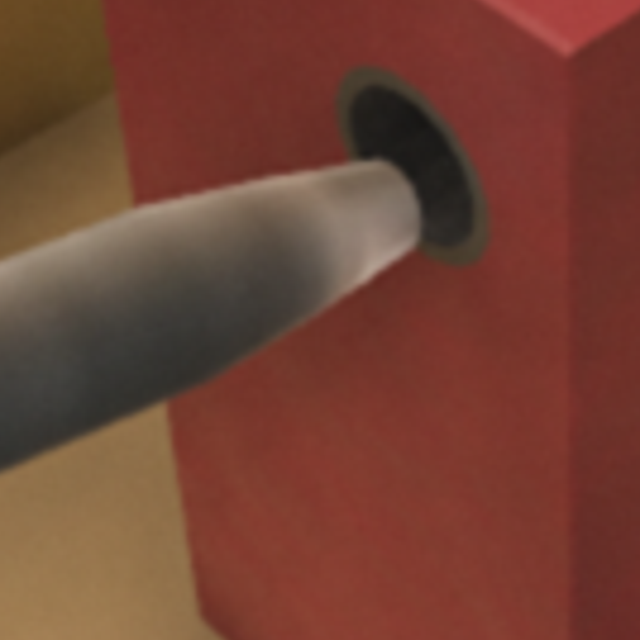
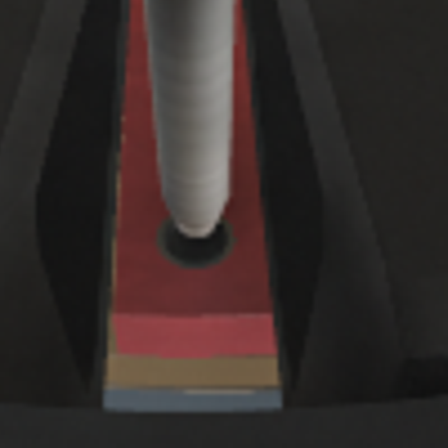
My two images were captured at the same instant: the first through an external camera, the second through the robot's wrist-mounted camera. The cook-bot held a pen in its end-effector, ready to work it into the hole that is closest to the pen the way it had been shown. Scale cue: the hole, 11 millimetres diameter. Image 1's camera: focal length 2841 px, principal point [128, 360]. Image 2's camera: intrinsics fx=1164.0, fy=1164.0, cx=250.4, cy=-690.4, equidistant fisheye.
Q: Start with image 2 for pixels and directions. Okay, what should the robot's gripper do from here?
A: Tilt the pen's back end 12.9° away from the viewer, pivoting on its leading end. Move the pen 2.2 mm toward the viewer. Then push it straight in.
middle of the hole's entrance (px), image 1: [411, 167]
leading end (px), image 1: [388, 206]
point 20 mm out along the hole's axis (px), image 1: [146, 336]
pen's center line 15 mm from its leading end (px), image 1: [191, 287]
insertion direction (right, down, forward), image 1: [0.79, -0.51, 0.35]
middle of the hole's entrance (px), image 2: [195, 238]
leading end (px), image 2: [196, 223]
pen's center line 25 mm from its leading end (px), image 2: [194, 173]
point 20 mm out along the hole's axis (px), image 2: [192, 177]
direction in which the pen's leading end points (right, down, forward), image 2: [-0.02, 0.91, 0.42]
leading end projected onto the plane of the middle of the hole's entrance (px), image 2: [196, 228]
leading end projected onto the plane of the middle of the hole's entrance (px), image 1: [410, 192]
